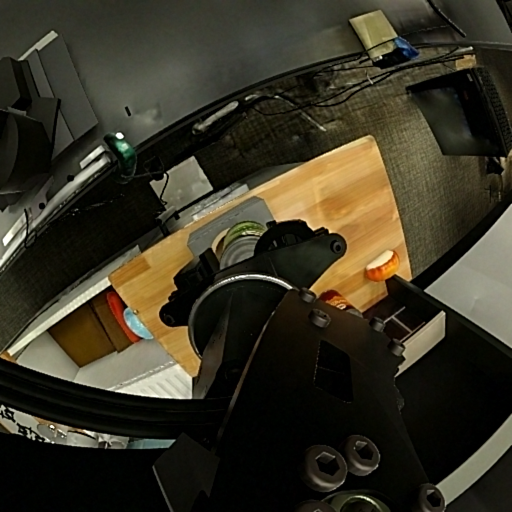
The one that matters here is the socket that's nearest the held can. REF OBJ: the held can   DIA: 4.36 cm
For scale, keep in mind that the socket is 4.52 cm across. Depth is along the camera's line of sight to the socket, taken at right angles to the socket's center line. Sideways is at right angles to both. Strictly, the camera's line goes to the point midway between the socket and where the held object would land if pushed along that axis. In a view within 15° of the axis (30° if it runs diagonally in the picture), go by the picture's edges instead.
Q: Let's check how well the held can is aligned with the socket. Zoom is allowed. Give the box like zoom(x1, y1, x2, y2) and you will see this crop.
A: zoom(190, 180, 320, 310)
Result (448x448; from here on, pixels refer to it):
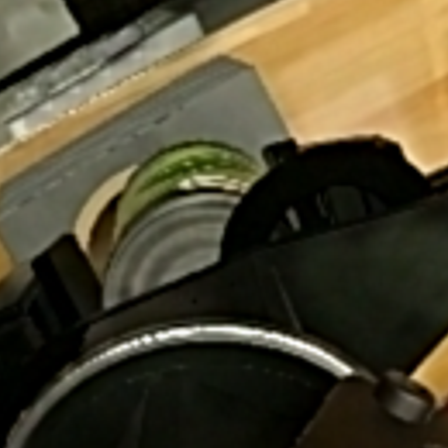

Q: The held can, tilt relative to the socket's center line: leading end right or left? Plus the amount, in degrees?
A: Right, 7°

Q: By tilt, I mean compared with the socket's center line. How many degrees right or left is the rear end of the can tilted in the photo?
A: 7° left.

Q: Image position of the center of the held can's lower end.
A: (199, 218)

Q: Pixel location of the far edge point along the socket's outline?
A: (201, 316)

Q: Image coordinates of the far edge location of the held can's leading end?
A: (235, 287)

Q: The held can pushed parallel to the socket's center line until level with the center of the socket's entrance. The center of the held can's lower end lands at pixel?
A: (189, 204)

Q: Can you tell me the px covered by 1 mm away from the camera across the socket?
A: 3.3

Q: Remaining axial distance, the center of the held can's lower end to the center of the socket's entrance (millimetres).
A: Can't tell exactly at this size: about 7 to 32 mm. A closer look would help.

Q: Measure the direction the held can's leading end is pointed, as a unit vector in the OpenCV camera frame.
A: [-0.07, -0.32, 0.94]

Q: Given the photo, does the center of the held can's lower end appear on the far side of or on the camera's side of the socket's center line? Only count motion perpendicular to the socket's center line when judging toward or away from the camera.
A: Camera's side

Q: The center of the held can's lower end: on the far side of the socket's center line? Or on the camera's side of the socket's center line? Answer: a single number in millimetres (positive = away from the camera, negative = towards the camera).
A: -9

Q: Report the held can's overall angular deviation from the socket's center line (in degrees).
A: 7°
